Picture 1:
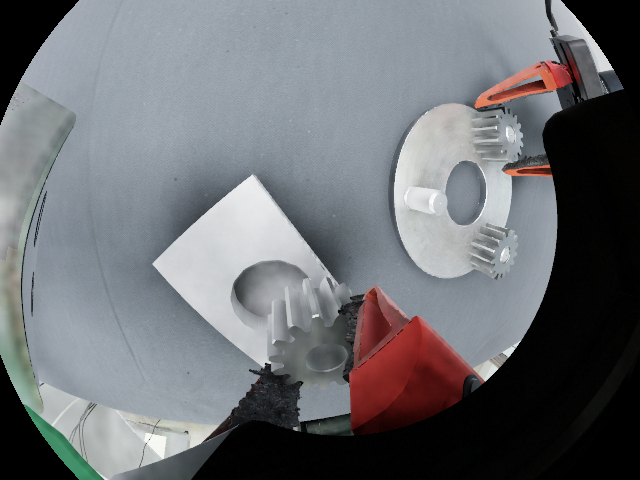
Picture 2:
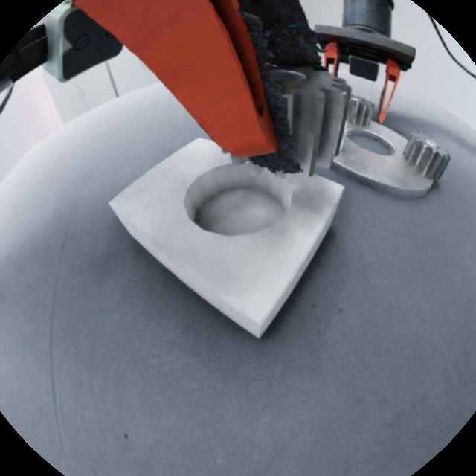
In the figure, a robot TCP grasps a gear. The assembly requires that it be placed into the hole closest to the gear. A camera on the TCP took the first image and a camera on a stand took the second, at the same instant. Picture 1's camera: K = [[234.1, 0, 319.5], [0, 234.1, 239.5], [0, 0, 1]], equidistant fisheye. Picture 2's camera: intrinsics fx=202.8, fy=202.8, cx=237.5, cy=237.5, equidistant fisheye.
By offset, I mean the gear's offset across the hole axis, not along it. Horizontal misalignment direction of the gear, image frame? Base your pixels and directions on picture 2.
right

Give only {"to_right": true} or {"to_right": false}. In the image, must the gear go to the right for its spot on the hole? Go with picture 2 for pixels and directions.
{"to_right": false}
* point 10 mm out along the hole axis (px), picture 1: (274, 310)
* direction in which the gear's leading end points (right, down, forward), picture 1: [-0.17, -0.33, 0.93]
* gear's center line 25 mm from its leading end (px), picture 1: (326, 358)
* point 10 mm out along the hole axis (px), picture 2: (234, 171)
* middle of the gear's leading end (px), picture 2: (280, 141)
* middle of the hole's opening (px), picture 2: (236, 191)

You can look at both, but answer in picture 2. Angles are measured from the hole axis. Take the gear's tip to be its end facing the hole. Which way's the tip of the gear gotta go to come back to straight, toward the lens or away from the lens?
Toward
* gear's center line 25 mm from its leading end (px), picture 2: (279, 75)
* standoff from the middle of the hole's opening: 19.1 mm
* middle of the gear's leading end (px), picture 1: (315, 317)
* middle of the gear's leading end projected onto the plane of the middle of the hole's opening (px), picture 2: (277, 181)
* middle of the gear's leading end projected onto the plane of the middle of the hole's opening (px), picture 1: (307, 297)

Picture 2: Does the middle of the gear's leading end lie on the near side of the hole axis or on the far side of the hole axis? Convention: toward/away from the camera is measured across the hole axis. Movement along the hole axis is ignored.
far side

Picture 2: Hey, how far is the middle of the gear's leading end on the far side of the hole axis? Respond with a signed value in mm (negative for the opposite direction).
6.1
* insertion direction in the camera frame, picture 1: [-0.23, -0.27, 0.94]
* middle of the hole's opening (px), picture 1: (273, 299)
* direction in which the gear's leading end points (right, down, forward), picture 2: [0.12, 0.52, 0.85]

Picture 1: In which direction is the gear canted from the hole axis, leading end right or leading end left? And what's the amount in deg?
right, 4 degrees

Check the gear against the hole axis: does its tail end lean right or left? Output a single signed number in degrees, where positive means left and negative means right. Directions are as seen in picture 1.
4
